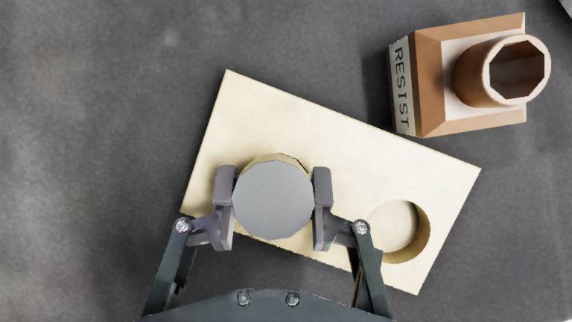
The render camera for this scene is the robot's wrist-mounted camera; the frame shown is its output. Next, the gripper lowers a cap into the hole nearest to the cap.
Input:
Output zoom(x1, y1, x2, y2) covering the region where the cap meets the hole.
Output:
zoom(230, 100, 370, 240)
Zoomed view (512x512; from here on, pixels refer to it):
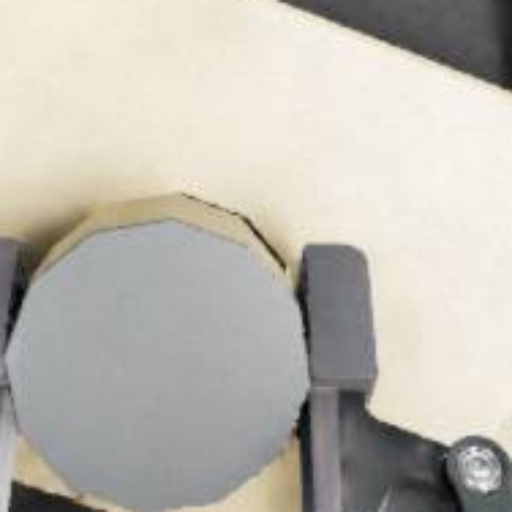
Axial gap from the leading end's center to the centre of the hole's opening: 9.8 mm
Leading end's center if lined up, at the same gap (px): [164, 343]

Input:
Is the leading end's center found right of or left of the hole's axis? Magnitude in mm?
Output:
0.6 mm left

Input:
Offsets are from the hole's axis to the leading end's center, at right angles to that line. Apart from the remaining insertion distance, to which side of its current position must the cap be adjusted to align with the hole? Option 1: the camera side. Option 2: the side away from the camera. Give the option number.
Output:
2
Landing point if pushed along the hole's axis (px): [164, 303]
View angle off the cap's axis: 14.5°
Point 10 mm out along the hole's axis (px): [164, 344]
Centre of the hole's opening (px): [167, 323]
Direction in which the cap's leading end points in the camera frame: [-0.01, -0.16, 0.99]

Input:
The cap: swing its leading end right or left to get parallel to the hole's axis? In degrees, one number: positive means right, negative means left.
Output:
0.4
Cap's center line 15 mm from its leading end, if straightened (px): [158, 355]
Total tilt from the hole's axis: 1.3°
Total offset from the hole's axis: 3.0 mm
